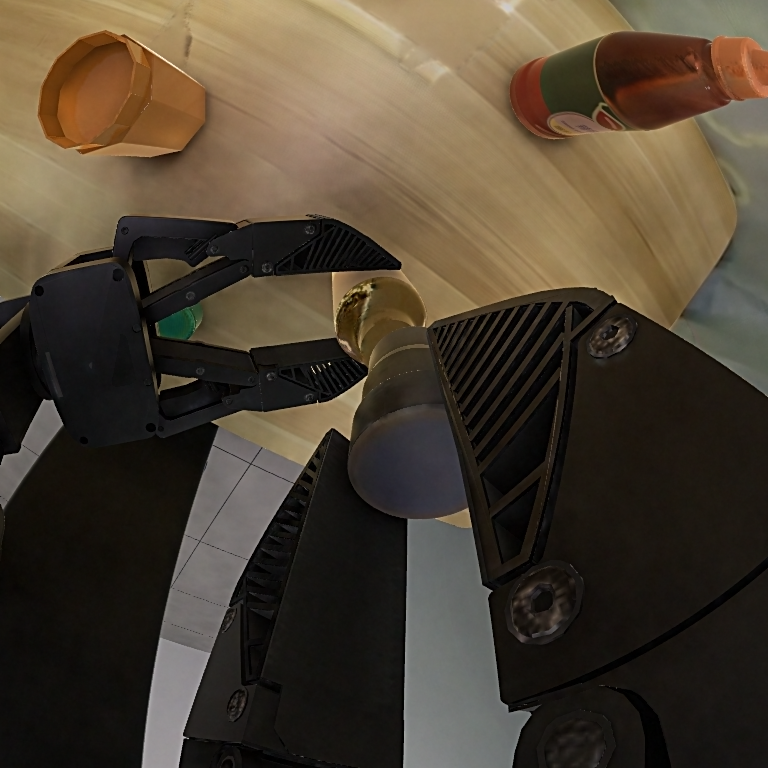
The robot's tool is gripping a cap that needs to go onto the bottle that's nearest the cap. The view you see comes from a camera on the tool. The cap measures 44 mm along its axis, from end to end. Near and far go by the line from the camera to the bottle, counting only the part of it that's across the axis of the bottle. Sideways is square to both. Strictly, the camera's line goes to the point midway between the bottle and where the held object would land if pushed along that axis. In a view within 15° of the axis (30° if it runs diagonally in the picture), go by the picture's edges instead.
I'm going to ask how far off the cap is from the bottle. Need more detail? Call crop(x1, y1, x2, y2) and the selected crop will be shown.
crop(290, 230, 600, 540)
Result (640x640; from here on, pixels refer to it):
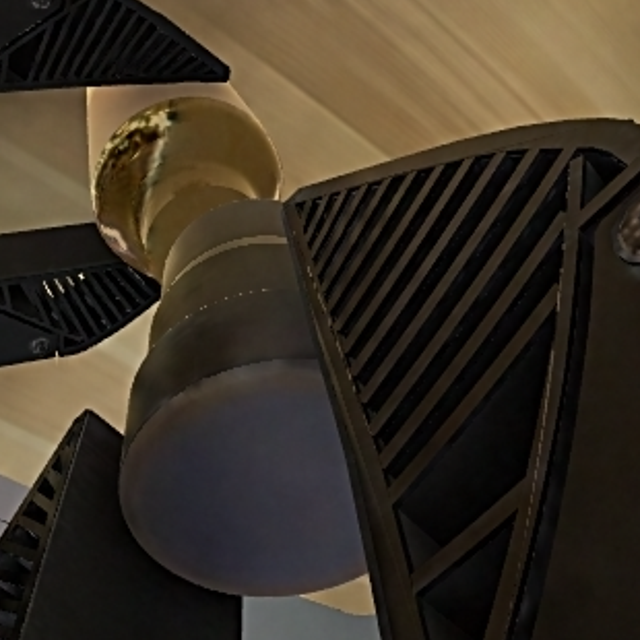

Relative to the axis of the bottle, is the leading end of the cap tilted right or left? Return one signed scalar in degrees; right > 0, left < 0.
7

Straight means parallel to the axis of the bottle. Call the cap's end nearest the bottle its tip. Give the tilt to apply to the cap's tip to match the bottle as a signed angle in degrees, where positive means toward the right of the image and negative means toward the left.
-7°

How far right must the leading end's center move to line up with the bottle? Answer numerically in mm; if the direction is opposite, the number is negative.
-4.9

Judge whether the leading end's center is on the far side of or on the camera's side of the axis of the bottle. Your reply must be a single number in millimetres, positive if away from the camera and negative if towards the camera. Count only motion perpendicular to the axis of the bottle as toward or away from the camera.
-11.1

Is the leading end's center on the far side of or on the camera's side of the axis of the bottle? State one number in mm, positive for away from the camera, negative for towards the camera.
-11.1
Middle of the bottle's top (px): [208, 245]
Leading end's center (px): [254, 281]
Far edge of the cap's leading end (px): [281, 353]
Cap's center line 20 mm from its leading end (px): [266, 357]
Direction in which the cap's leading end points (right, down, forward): [-0.01, -0.51, 0.86]
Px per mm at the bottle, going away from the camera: 4.6
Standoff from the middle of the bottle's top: 38.7 mm
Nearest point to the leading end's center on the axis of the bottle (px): [247, 352]
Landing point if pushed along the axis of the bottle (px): [213, 187]
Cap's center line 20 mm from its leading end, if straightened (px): [287, 356]
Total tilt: 7°
